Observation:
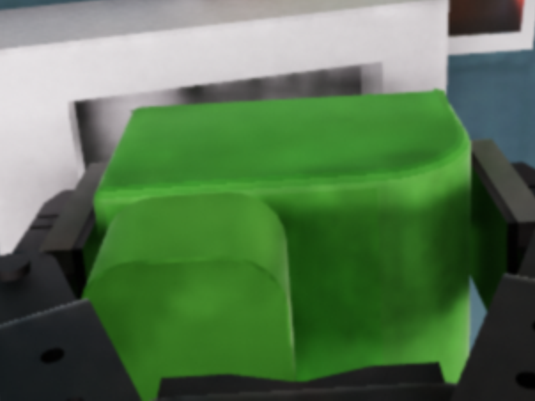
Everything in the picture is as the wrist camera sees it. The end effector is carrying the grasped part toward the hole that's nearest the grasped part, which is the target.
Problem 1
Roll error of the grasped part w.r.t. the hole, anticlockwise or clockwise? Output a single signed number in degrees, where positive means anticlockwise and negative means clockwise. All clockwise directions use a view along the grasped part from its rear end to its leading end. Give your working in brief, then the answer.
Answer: Across its leading end, its midline runs from (148, 245) to (444, 227)
Matched to the hole, that would run from (148, 244) to (444, 228)
So it's rolled about 0°
So: 0

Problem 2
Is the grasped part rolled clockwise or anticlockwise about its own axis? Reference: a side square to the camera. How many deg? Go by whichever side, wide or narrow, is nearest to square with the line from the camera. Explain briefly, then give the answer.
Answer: Across its leading end, its midline runs from (148, 245) to (444, 227)
Square to the camera, that would run from (148, 244) to (444, 228)
So it's rolled about 0°
So: 0°

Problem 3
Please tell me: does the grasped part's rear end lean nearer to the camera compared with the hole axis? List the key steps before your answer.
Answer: Leading end at (295, 236)
30 mm back along its center line: (301, 323)
If it were straight, that would be at (334, 328)
The difference has a component of 14.4 px nearer to the camera
At about 4.51 px/mm, that's 14.4 / 4.51 = 3.2 mm
Its rear end leans asin(3.2 / 30) = 6° that way, so its leading end points further from the camera
So: yes

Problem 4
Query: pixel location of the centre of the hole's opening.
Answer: (241, 219)

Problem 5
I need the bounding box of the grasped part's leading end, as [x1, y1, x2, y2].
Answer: [130, 86, 444, 369]

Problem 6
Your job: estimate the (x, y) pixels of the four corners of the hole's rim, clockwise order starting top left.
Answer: (66, 101), (383, 61), (384, 315), (109, 366)

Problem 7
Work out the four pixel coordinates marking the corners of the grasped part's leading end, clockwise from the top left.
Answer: (130, 107), (443, 86), (444, 352), (164, 369)

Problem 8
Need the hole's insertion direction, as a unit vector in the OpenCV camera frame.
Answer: [-0.20, -0.34, 0.92]

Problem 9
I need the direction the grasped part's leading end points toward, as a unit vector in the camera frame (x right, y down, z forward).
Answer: [0.00, -0.30, 0.96]

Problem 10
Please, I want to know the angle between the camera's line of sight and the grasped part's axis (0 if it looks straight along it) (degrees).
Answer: 30

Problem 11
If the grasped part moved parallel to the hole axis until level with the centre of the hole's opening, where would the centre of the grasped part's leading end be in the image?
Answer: (286, 214)
